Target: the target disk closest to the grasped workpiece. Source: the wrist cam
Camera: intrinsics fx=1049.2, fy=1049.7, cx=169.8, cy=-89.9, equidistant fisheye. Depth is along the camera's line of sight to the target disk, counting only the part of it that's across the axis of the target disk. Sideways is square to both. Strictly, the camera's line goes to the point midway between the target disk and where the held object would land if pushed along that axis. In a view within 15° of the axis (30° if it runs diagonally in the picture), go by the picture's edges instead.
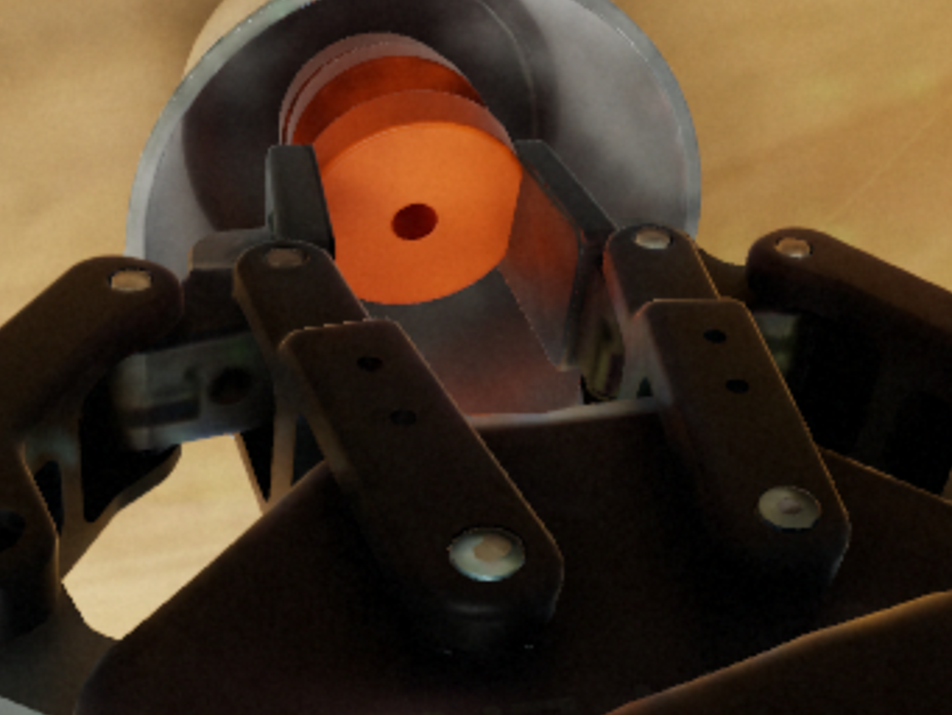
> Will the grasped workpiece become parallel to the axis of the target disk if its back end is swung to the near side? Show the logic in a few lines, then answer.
If it were straight, the grasped workpiece would be seen about 25° from end-on
It's seen about 38° from end-on
Its back end leans 38 - 25 = 13° to the far side, so its leading end points to the near side
=> Yes

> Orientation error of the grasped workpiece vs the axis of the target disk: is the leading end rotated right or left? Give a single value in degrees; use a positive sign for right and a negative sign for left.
+6
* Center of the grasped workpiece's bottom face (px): [406, 183]
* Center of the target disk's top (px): [394, 157]
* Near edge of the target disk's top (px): [351, 67]
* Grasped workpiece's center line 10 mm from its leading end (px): [416, 220]
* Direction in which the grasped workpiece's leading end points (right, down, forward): [0.03, -0.36, 0.93]
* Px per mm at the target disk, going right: 5.7
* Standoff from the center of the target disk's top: 12.4 mm
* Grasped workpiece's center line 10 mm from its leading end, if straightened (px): [417, 207]
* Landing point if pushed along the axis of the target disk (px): [394, 156]
